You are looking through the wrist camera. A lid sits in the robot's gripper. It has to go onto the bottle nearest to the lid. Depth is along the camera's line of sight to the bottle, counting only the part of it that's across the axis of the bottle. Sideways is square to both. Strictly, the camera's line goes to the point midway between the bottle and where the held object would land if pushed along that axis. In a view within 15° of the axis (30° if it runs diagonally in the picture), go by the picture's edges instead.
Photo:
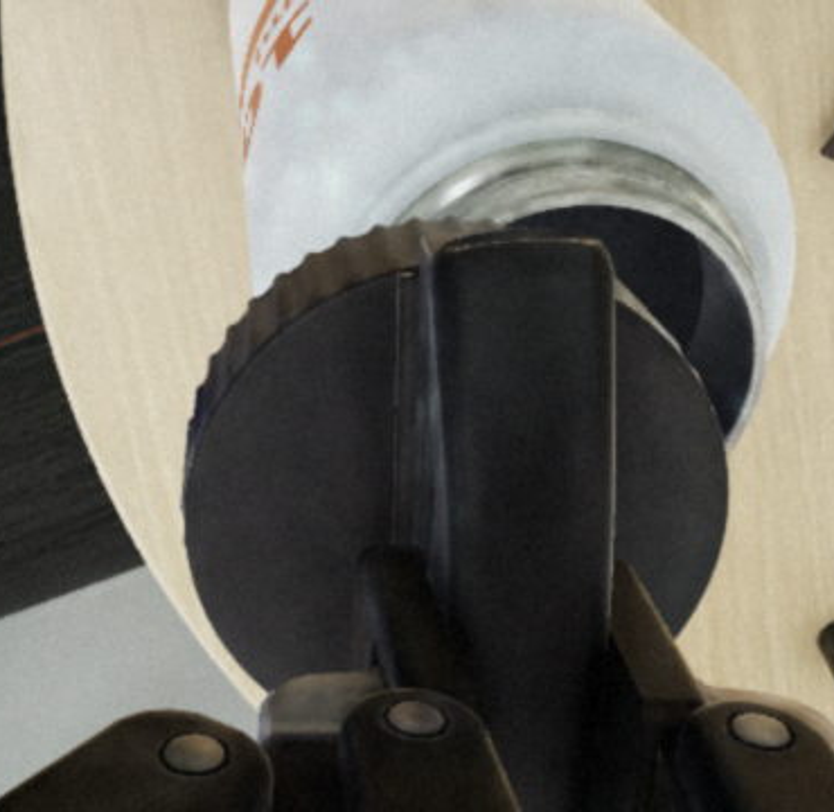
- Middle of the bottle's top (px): (571, 380)
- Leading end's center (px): (434, 454)
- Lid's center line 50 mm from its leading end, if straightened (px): (500, 685)
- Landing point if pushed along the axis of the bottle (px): (418, 396)
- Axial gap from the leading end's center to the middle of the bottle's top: 17 mm
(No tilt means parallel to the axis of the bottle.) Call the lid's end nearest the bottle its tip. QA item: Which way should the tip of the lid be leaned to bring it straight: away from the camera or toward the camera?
The tip should be leaned 5.9° toward the camera.
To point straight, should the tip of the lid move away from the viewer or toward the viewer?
toward
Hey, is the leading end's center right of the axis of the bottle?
No
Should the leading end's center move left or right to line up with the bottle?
Right
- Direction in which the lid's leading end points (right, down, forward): [-0.02, -0.37, 0.93]
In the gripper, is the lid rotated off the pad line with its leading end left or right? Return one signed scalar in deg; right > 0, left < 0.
-0.7
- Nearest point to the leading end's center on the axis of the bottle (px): (599, 437)
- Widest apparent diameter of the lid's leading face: 500 px
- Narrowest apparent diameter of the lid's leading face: 449 px
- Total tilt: 6.1°
